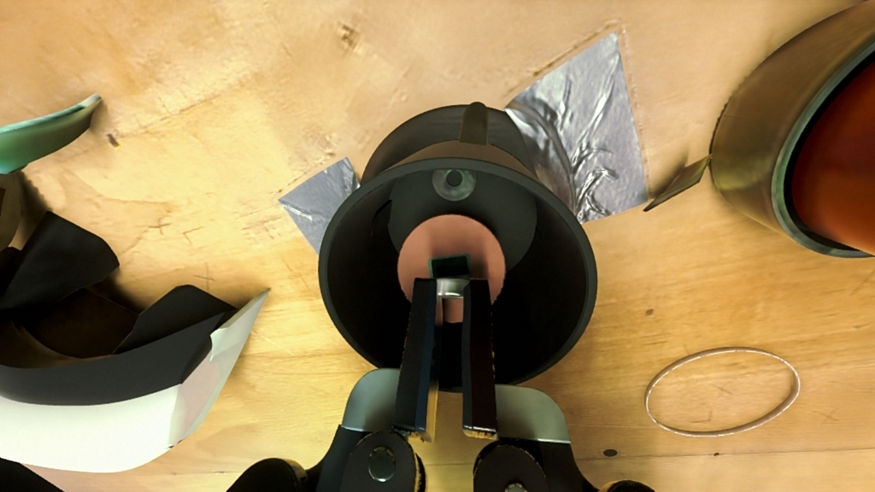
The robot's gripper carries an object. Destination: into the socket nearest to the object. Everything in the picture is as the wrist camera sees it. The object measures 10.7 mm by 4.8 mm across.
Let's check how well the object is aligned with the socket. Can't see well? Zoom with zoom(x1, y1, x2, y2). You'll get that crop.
zoom(400, 220, 510, 330)
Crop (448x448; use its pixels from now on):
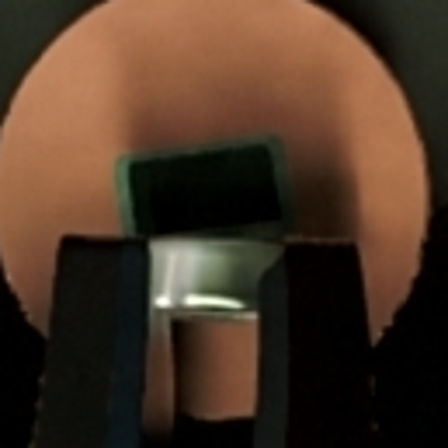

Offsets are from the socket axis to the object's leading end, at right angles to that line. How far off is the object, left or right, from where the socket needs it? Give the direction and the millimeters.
3 mm right

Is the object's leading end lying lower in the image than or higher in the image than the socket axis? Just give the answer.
Lower

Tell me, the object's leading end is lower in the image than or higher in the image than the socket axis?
Lower

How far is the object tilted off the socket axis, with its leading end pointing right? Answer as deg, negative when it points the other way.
-3

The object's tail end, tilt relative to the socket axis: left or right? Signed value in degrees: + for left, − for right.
-3

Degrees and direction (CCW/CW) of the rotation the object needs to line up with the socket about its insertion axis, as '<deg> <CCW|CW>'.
10 CCW

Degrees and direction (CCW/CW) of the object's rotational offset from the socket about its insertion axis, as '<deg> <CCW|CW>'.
10 CW

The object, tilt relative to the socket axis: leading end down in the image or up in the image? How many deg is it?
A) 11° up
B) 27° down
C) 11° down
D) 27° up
C

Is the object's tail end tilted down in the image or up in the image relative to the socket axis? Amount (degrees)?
11° up

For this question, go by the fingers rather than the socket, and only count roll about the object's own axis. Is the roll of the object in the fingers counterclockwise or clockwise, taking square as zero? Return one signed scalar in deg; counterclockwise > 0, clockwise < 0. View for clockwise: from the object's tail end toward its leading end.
-2
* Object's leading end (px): (227, 295)
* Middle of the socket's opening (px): (203, 194)
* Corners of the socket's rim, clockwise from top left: (125, 162), (270, 141), (282, 228), (136, 247)
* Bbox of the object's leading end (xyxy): [175, 265, 279, 325]
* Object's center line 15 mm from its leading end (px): (221, 283)
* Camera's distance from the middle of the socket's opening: 10.5 cm
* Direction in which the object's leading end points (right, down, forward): [0.10, 0.22, 0.97]
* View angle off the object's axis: 4°
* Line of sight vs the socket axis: 6°
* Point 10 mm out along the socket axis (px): (191, 199)
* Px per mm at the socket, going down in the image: 10.7

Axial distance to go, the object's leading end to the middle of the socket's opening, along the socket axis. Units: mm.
Hard to tell from nearly end-on: probably 0 to 11 mm. A side view would settle it.
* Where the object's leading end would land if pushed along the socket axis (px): (232, 287)
